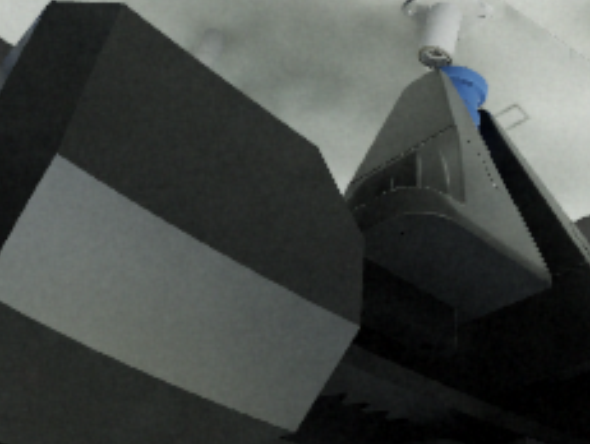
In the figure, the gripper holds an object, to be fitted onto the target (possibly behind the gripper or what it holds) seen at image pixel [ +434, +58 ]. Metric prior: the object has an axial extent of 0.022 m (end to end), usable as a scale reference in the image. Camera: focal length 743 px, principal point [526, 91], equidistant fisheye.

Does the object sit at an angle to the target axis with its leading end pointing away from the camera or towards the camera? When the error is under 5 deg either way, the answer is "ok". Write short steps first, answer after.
If it were straight, the object would be seen about 54° from end-on
It's seen about 56° from end-on
Its back end leans 56 - 54 = 2° away from the camera, so its leading end points towards the camera
=> ok
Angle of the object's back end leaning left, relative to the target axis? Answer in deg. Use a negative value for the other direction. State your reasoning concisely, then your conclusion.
Leading end at [459, 82]
10 mm back along its center line: [451, 117]
If it were straight, that would be at [451, 116]
The difference has a component of 0.3 px left
At about 4.29 px/mm, that's 0.3 / 4.29 = 0.1 mm
Its back end leans asin(0.1 / 10) = 1° that way, so its leading end points right
=> 1
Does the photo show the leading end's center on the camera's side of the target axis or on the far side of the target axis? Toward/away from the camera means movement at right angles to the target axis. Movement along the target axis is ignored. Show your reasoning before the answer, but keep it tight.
Leading end at [459, 82], target at [434, 58]
Gap along the axis ≈ 3.1 mm
Pushed straight on, it lands at [461, 72]
Its miss has a component of 6.6 px away from the camera
Scale that way ≈ 2.5 px/mm
Offset = 6.6 / 2.5 = 2.6 mm
=> far side
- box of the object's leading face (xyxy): [429, 64, 489, 100]
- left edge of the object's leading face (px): [430, 75]
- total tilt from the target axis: 2 deg
